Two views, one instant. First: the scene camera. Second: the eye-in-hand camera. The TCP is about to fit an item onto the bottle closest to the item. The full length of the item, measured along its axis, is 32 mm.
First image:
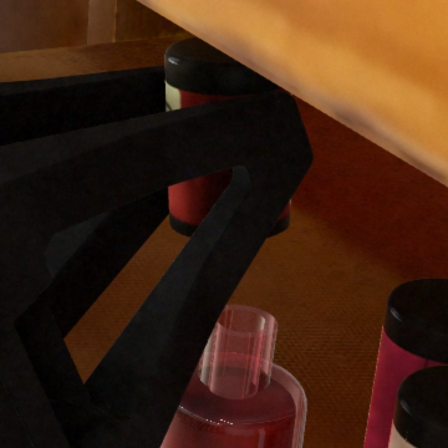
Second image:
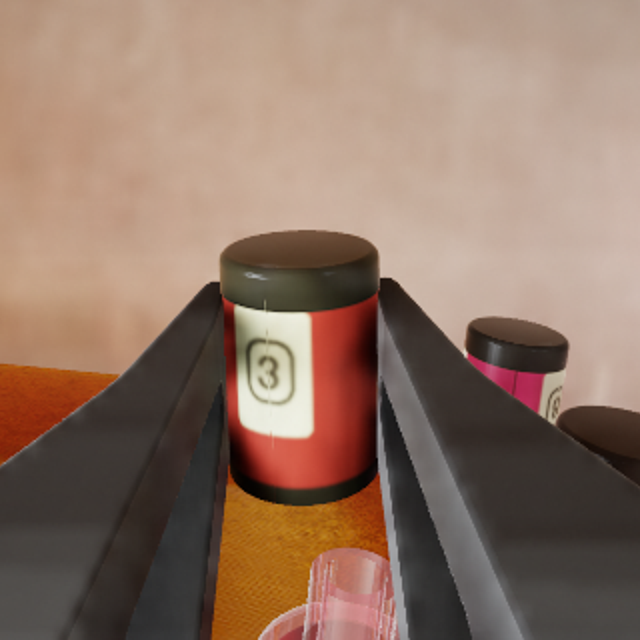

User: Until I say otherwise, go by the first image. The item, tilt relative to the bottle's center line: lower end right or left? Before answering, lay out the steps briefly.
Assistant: Lower end at [230, 221]
20 mm back along its center line: [229, 113]
If it were straight, that would be at [243, 117]
The difference has a component of 14.8 px left
At about 5.73 px/mm, that's 14.8 / 5.73 = 2.6 mm
Its upper end leans asin(2.6 / 20) = 7° that way, so its lower end points right
=> Right
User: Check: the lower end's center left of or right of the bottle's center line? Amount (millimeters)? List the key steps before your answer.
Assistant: Lower end at [230, 221], bottle at [241, 320]
Gap along the axis ≈ 15.3 mm
Pushed straight on, it lands at [220, 298]
Its miss has a component of 24.0 px left
Scale that way ≈ 5.56 px/mm
Offset = 24.0 / 5.56 = 4.3 mm
=> Left, 4.3 mm
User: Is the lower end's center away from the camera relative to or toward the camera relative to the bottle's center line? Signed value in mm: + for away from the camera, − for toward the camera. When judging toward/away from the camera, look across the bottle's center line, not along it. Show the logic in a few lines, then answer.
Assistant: The first image: lower end at [230, 221], bottle at [241, 320]
The second image: lower end at [304, 461], bottle at [355, 574]
Let g be the gap along the axis, d the offset away from the first image's camera, and s the offset to the right in the first image
s ≈ -4.3 mm
In the first image it looks 17.3 mm out along the axis: 0.9 g + 0.44 d = 17.3
In the second image it looks -9.2 mm across the axis (right is positive): -0.87 d + 0.5 s = -9.2
Solving: g = 15.3 mm, d = 8.1 mm
=> 8.1
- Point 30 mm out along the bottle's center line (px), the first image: [262, 165]
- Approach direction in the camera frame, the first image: [-0.15, 0.90, 0.42]
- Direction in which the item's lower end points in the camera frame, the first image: [-0.02, 0.93, 0.36]
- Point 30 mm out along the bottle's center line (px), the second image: [380, 373]
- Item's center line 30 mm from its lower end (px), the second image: [299, 260]
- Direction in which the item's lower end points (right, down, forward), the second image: [0.02, 0.99, 0.16]
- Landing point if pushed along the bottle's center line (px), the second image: [293, 561]
